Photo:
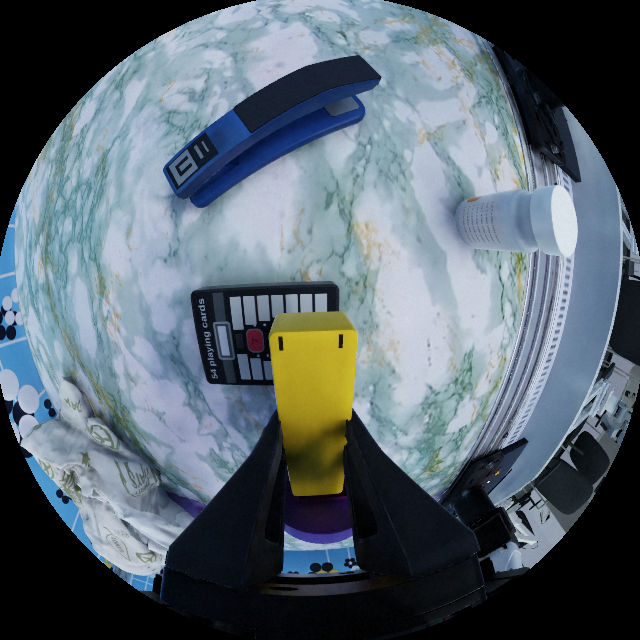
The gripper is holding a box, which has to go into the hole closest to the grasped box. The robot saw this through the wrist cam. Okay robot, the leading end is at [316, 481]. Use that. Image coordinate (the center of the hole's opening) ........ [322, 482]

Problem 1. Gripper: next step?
Shift the box 3.6 mm right and 3.1 mm away from the camera. Then guide it straight in.
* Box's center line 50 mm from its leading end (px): [314, 428]
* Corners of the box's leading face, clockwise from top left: [292, 468], [337, 466], [342, 493], [293, 497]
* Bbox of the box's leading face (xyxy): [292, 466, 342, 497]
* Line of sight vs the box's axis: 30.6°
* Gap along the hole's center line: 6.1 mm
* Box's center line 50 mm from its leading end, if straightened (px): [314, 427]
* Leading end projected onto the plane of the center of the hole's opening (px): [316, 486]
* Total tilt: 1.1°
